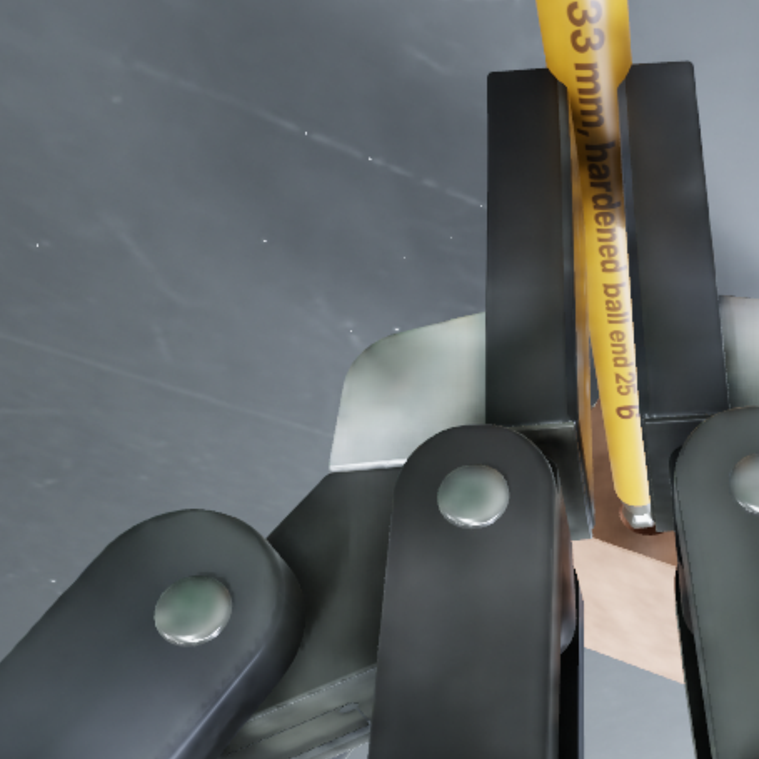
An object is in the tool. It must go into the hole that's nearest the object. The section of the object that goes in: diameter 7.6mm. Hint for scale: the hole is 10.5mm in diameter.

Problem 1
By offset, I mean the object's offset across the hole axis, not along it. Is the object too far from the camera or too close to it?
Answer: Too close to the camera, by 3.3 mm.
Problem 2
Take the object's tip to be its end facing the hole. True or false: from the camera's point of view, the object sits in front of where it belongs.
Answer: True
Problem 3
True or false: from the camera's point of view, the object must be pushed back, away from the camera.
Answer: True
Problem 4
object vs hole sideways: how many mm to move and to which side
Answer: 1.5 mm, right
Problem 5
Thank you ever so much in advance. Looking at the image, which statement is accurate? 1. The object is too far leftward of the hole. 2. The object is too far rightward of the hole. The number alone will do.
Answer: 1
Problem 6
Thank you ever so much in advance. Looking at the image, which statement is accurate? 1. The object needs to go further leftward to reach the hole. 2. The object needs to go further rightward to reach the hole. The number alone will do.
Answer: 2
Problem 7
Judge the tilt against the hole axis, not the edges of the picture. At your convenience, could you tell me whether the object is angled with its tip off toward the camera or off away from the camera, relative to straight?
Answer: Away
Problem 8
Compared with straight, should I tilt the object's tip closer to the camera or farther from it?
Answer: Closer to the camera.
